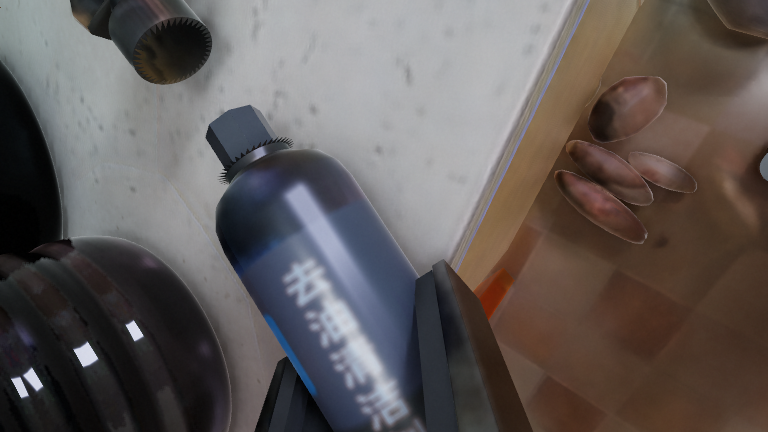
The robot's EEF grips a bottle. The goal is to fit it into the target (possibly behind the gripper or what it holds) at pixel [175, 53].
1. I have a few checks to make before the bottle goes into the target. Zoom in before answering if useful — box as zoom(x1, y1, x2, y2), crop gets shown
zoom(70, 0, 460, 390)
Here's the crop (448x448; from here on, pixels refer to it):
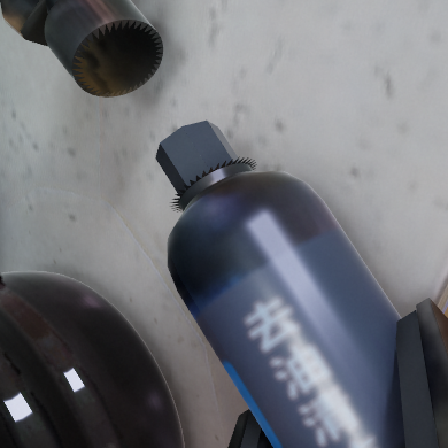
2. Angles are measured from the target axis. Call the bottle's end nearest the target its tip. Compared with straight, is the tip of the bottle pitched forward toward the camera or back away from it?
The tip is pitched forward toward the camera.
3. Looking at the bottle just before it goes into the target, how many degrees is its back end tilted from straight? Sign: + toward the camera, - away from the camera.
-6°
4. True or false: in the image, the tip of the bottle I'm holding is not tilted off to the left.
True
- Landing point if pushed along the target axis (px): (121, 60)
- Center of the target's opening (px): (120, 61)
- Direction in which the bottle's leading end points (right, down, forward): [-0.55, -0.83, 0.08]
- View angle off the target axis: 49°
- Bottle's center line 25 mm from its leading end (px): (230, 210)
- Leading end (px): (187, 142)
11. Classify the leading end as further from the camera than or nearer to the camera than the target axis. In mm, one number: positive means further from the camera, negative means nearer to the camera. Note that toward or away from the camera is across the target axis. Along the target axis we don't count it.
0
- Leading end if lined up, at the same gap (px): (187, 142)
